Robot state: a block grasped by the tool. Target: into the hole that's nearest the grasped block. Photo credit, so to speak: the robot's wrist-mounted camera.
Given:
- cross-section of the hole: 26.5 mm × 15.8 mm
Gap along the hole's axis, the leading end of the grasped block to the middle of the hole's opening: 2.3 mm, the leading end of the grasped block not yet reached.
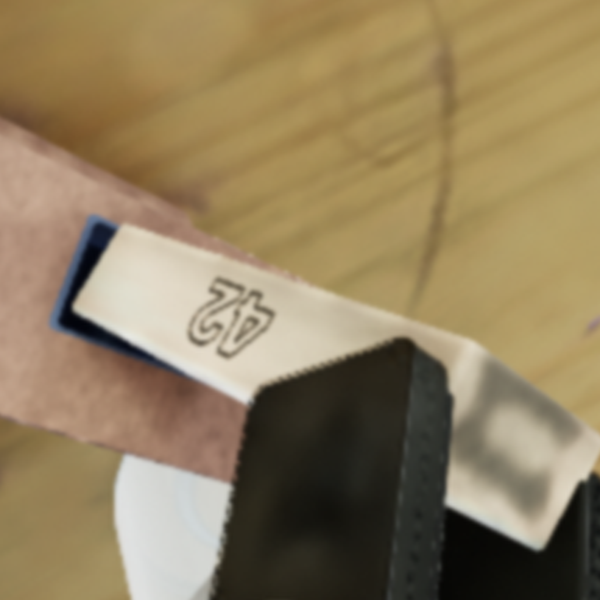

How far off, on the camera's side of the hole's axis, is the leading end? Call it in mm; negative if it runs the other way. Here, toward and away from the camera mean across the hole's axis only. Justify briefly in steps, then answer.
Leading end at [163, 305], hole at [154, 303]
Gap along the axis ≈ 2.3 mm
Pushed straight in, it lands at [155, 303]
Its miss has a component of 1.1 px further from the camera
Scale that way ≈ 5.98 px/mm
Offset = 1.1 / 5.98 = 0.2 mm
Answer: -0.2
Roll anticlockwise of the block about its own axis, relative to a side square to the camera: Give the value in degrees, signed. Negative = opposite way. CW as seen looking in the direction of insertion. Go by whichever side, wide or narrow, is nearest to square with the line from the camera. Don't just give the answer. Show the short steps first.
Across its leading end, its midline runs from [138, 347] to [188, 263]
Square to the camera, that would run from [143, 349] to [183, 261]
So it's rolled about 7° clockwise
Answer: -7
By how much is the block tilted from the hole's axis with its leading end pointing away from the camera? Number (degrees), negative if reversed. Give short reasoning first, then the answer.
If it were straight, the block would be seen about 32° from end-on
It's seen about 30° from end-on
Its rear end leans 32 - 30 = 2° nearer to the camera, so its leading end points further from the camera
Answer: +2
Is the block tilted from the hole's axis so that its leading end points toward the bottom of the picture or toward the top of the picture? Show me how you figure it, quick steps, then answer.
Leading end at [163, 305]
50 mm back along its center line: [366, 391]
If it were straight, that would be at [394, 340]
The difference has a component of 54.9 px toward the bottom of the picture
At about 8.61 px/mm, that's 54.9 / 8.61 = 6.4 mm
Its rear end leans asin(6.4 / 50) = 7° that way, so its leading end points toward the top of the picture
Answer: Up
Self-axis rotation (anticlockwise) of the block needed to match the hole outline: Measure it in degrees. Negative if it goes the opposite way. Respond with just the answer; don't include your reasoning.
+8
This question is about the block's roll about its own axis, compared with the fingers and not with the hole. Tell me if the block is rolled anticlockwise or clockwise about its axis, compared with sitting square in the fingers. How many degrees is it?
Anticlockwise, 1°
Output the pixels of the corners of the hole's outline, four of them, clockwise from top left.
[95, 219], [240, 285], [207, 380], [55, 324]
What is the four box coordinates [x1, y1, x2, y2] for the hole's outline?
[55, 219, 240, 380]
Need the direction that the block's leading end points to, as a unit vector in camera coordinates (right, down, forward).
[-0.67, -0.20, 0.72]
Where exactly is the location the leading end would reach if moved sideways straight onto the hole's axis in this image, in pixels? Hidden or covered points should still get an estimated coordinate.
[162, 305]
